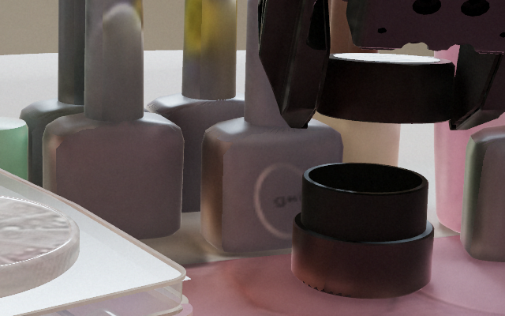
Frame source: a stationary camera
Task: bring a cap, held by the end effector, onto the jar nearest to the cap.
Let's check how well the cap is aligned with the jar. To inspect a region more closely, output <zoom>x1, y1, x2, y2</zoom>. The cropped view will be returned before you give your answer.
<zoom>260, 20, 500, 260</zoom>
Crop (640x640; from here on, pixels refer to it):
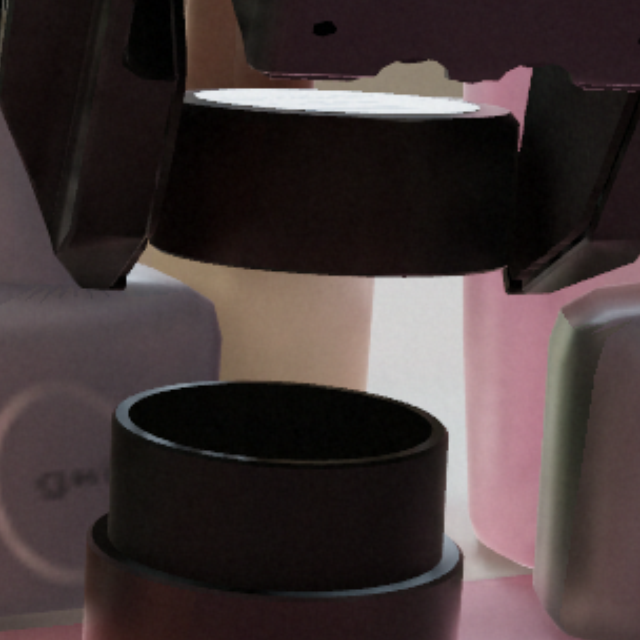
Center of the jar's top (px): (280, 419)
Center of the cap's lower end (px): (330, 254)
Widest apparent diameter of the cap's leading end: 365 px
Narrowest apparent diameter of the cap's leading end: 42 px
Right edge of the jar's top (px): (451, 429)
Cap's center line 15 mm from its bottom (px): (338, 107)
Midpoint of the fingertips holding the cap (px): (319, 288)
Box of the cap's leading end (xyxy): [148, 232, 513, 278]
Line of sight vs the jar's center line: 75°
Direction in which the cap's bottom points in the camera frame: [-0.04, 0.99, 0.15]
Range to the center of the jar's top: 34.0 cm
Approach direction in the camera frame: [-0.04, 0.97, 0.24]
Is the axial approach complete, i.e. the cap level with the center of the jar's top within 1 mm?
No
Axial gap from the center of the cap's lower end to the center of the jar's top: 12.3 mm
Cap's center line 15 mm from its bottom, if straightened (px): (339, 108)
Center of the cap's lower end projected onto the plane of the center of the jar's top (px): (323, 371)
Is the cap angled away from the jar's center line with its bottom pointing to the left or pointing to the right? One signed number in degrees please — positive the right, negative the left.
0
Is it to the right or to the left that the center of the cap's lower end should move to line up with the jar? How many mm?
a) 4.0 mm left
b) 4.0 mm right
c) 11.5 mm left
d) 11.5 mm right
a
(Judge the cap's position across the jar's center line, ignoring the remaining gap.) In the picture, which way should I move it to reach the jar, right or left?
left
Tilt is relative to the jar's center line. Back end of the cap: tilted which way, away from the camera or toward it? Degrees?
Away from the camera, 5°
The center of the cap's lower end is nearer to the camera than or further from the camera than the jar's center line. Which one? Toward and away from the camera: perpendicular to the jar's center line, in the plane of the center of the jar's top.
Further
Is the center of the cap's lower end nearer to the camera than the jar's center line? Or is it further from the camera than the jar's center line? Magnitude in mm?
Further, 20.5 mm
